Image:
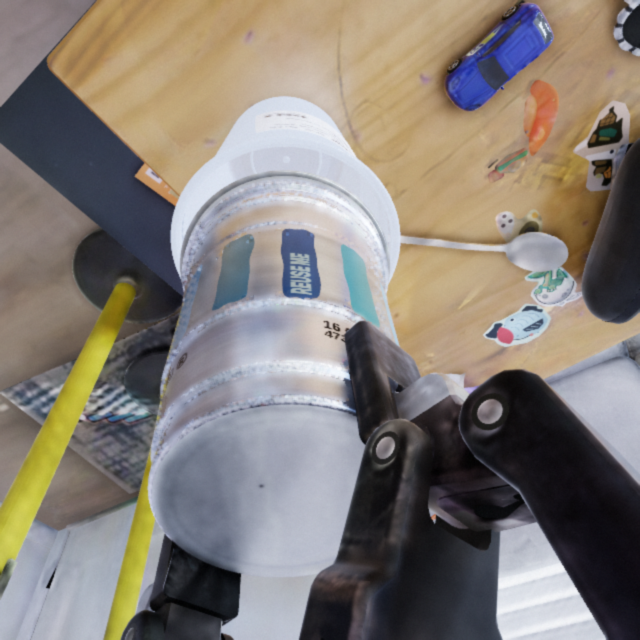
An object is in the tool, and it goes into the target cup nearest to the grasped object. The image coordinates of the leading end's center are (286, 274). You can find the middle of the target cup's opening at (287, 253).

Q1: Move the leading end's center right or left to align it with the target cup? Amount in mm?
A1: Right, 1 mm
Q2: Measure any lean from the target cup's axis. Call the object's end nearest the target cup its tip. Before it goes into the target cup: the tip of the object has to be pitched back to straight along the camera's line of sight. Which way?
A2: Toward the lens
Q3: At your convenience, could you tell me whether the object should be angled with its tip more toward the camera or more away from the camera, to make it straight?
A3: Toward
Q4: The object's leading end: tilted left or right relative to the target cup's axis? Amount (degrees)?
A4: 0 degrees
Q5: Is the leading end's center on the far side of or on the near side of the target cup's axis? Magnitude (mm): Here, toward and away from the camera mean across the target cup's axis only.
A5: Near side, 4 mm
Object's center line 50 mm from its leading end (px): (286, 335)
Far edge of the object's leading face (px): (287, 358)
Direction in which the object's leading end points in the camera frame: [-0.06, -0.53, 0.85]
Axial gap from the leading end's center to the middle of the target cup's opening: 27 mm
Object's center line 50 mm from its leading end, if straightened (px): (287, 346)
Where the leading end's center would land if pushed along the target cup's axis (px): (286, 245)
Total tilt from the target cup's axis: 6 degrees
